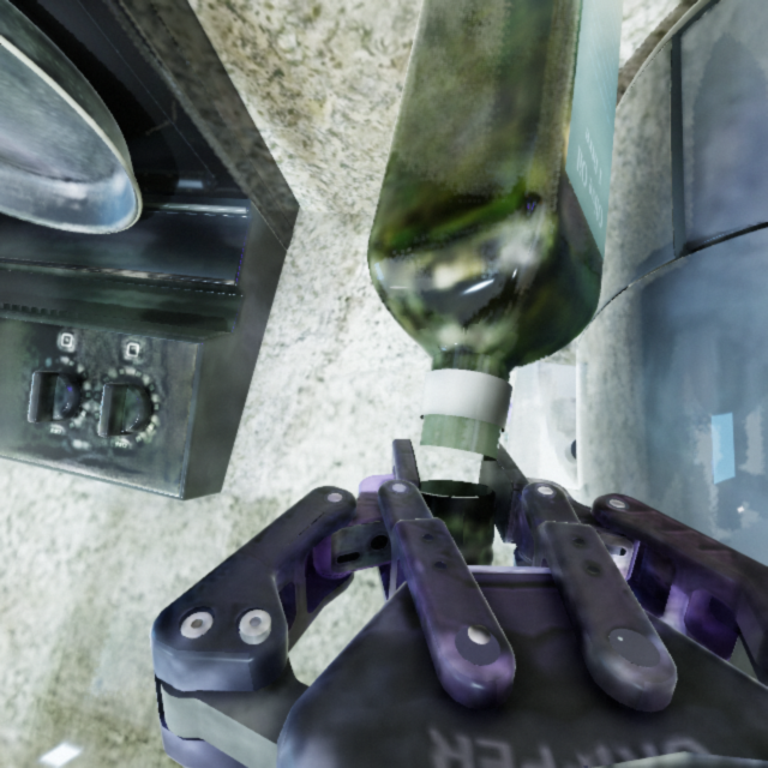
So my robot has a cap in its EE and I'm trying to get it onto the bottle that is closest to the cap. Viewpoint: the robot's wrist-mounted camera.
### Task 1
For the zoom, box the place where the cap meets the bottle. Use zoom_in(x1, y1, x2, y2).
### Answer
zoom_in(380, 430, 530, 580)
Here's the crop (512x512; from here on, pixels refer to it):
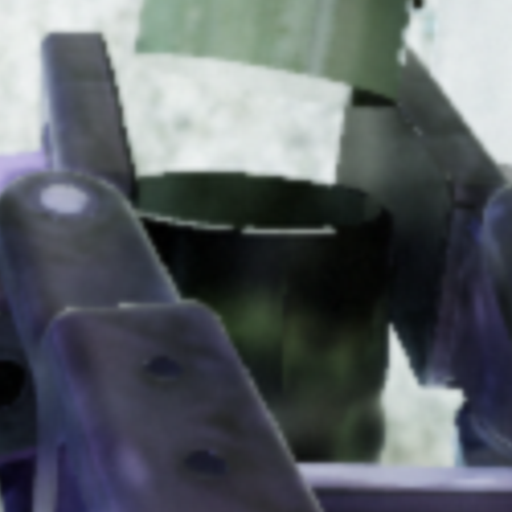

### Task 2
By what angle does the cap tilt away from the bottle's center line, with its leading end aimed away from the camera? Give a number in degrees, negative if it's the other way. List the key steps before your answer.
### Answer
If it were straight, the cap would be seen about 89° from end-on
It's seen about 101° from end-on
Its tail end leans 101 - 89 = 12° farther from the camera, so its leading end points closer to the camera
=> -12

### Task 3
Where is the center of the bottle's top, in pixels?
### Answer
[262, 81]

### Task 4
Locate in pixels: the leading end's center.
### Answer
[243, 198]

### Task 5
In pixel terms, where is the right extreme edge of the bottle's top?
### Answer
[397, 106]

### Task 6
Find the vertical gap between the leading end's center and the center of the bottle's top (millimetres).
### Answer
11.8

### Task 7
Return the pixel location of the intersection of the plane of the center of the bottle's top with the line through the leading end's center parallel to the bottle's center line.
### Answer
[260, 87]

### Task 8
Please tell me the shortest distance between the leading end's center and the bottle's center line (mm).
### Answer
5.8
